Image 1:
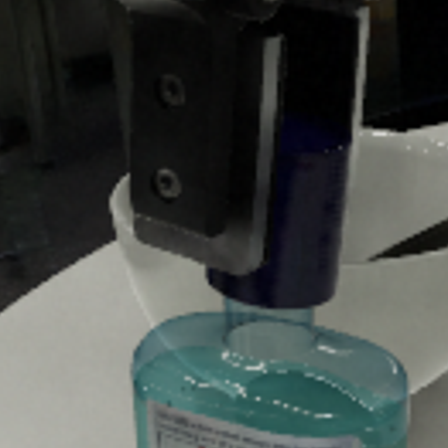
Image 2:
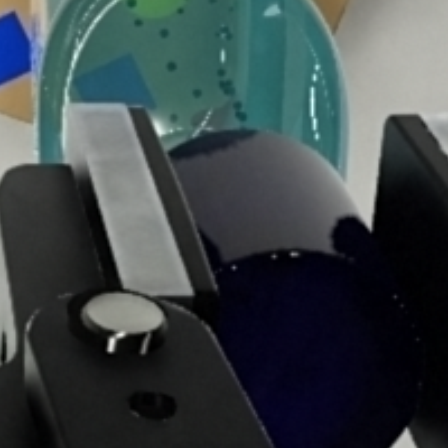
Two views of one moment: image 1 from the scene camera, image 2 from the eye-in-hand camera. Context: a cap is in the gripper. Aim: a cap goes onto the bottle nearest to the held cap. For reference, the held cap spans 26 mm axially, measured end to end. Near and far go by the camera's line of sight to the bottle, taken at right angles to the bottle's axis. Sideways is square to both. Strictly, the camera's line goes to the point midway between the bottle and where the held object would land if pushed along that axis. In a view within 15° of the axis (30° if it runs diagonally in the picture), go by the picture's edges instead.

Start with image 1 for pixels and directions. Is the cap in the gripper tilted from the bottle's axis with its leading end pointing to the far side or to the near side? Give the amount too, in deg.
1 degree to the far side
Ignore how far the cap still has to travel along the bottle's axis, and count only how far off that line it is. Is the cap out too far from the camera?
Yes
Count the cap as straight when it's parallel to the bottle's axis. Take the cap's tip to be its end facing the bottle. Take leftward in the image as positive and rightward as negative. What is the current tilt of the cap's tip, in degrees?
7°
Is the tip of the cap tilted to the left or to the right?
The tip is tilted to the left.
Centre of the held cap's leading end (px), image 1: (272, 281)
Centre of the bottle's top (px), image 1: (271, 338)
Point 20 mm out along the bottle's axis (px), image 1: (266, 225)
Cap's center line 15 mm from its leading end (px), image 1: (278, 196)
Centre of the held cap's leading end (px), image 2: (233, 238)
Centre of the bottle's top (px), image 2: (202, 211)
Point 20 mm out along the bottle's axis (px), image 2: (223, 284)
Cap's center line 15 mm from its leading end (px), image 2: (260, 314)
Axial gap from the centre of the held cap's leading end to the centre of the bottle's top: 9.4 mm
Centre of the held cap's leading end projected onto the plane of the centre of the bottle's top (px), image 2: (223, 206)
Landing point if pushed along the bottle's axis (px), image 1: (274, 333)
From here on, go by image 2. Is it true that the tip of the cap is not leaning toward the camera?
No
